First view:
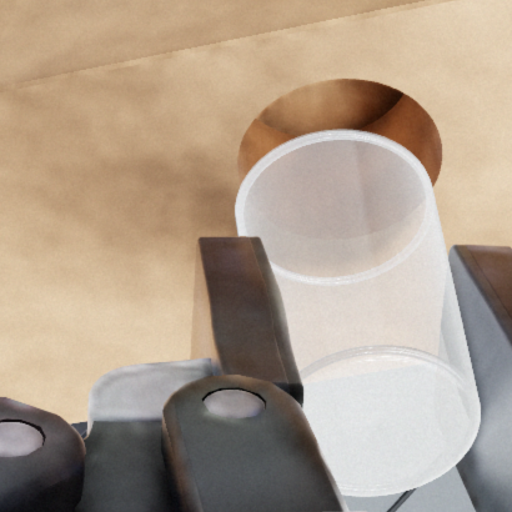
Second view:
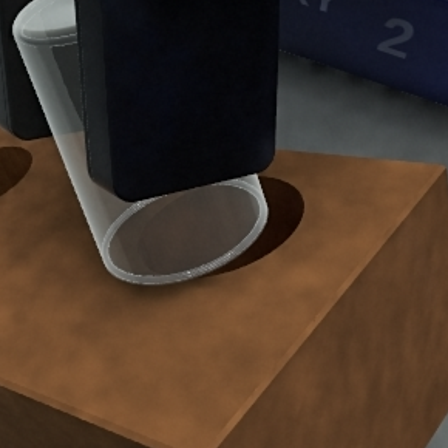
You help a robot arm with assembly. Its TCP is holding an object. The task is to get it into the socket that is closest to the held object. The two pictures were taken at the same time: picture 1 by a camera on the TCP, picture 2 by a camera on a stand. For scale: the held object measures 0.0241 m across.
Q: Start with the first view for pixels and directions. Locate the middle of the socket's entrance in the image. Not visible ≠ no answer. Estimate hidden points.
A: (339, 162)

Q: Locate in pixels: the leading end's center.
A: (334, 208)

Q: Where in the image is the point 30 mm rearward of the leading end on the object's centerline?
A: (368, 397)

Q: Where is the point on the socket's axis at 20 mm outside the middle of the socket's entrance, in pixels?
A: (360, 277)

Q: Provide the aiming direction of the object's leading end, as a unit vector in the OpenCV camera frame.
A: [-0.01, -0.53, 0.85]

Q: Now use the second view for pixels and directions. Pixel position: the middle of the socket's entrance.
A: (219, 223)

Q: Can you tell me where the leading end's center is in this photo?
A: (184, 230)

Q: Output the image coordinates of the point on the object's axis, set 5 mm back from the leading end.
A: (173, 200)

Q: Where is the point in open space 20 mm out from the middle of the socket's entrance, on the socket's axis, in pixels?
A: (176, 98)

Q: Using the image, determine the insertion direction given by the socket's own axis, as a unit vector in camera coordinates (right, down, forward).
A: [0.30, 0.76, 0.58]

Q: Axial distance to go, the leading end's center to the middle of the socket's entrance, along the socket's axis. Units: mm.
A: 2.2 mm

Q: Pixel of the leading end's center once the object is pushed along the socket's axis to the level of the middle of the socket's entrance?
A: (188, 242)

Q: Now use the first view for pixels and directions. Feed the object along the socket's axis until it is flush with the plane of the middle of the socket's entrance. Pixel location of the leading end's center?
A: (332, 196)

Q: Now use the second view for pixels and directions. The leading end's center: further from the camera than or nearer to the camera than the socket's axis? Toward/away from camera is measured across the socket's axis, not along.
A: Nearer

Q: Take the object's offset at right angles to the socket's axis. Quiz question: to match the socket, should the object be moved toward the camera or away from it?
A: Away from it

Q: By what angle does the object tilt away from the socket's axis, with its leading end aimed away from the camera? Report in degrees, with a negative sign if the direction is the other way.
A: +1

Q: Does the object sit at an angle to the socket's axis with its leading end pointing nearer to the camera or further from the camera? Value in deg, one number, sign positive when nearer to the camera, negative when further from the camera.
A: -1

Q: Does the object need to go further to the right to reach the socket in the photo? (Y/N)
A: Y

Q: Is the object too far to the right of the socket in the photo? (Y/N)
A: N

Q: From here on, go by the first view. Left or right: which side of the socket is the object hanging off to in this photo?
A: left

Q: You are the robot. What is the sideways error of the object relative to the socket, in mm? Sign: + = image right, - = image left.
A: -1.6 mm
